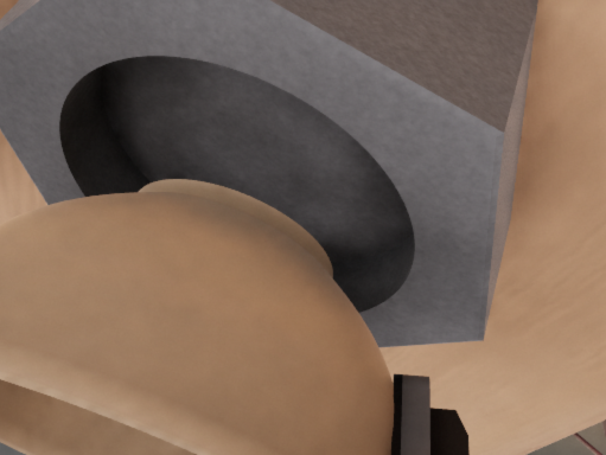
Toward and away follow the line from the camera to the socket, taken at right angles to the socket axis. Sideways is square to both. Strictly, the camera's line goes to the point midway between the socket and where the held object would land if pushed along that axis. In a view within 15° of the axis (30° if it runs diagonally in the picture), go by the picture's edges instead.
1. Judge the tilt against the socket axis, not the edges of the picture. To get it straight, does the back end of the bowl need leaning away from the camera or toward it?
Toward the camera

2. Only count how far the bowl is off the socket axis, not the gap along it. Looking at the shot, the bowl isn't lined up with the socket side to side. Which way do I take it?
Left

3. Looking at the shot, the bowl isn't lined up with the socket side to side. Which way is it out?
Right

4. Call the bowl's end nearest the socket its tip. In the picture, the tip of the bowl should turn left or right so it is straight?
right

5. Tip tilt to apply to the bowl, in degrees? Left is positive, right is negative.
-3°

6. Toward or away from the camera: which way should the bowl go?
Toward the camera

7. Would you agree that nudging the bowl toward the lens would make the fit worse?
No

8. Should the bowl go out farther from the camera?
No
